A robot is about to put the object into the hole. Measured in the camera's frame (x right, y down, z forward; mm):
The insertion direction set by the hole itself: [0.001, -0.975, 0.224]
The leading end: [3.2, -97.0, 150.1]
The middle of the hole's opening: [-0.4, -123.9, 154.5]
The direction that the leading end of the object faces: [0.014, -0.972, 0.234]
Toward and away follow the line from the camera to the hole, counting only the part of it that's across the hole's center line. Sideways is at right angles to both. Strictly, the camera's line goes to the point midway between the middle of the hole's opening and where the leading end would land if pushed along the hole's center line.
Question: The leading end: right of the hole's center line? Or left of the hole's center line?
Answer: Right

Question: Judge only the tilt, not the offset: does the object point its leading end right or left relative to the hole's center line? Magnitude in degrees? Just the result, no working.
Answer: 1° right

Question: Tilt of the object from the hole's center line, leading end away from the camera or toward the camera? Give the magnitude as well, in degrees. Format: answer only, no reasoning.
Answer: 1° away

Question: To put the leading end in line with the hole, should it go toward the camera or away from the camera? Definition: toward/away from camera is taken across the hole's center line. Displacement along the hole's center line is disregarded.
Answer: Toward
